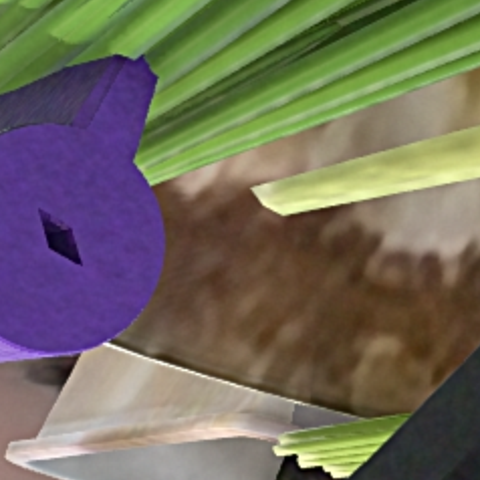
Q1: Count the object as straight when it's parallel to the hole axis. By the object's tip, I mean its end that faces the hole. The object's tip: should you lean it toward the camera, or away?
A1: toward
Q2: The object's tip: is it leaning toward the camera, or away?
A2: away
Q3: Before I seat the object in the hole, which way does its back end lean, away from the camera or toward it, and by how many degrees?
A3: Toward the camera, by 11 degrees.
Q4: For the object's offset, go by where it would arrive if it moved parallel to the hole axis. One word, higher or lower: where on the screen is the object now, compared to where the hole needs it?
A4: lower
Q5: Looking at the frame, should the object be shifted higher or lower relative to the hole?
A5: Higher
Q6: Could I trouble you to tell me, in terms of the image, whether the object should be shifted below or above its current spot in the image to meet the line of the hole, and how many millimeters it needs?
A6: Above, 0.8 mm
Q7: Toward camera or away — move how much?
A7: 3.1 mm toward the camera.
